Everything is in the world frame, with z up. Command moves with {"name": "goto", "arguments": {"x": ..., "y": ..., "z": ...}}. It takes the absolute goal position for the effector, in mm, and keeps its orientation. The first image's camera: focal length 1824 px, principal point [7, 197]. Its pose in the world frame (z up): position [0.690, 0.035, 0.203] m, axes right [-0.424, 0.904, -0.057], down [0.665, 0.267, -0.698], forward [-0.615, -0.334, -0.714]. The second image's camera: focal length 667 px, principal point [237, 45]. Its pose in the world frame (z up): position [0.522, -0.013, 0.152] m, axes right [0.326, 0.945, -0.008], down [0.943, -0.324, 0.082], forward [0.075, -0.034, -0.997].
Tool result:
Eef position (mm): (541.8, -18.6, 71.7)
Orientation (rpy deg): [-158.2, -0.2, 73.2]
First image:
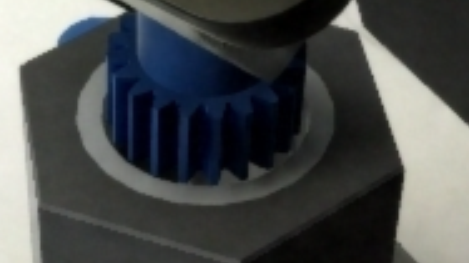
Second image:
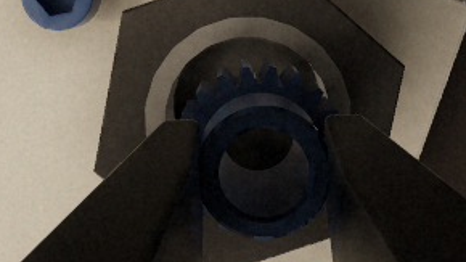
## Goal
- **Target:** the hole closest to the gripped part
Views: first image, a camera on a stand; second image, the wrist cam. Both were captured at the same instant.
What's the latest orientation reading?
[-158.2, -0.2, 73.2]
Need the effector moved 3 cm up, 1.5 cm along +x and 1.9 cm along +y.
{"name": "goto", "arguments": {"x": 556.8, "y": 0.4, "z": 101.7}}
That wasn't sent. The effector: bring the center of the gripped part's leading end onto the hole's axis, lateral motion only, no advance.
{"name": "goto", "arguments": {"x": 539.5, "y": -19.3, "z": 71.7}}
